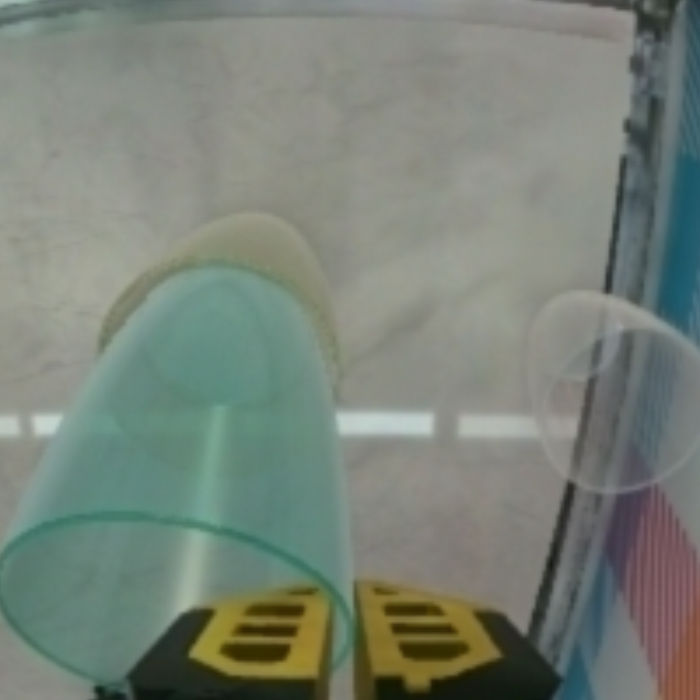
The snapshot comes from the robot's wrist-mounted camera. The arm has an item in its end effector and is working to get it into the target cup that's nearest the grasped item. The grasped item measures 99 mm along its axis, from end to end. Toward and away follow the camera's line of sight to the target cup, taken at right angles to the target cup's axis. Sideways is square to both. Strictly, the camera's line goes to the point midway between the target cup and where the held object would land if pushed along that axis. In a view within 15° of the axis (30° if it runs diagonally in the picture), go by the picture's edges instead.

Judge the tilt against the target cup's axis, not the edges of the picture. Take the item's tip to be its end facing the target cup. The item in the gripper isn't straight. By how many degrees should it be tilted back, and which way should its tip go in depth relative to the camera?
15°, tip away from the camera
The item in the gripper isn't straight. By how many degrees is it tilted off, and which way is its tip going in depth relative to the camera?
15°, tip toward the camera
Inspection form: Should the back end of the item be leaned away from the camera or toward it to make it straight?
The back end should be leaned 15° toward the camera.
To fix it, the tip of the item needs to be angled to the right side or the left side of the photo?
It needs to be angled to the right side.
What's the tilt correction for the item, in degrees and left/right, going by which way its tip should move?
5° right
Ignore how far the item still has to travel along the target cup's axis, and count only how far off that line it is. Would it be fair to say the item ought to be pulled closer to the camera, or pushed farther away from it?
pushed
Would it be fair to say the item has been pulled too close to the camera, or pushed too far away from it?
pulled
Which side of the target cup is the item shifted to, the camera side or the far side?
The camera side, 18 mm.
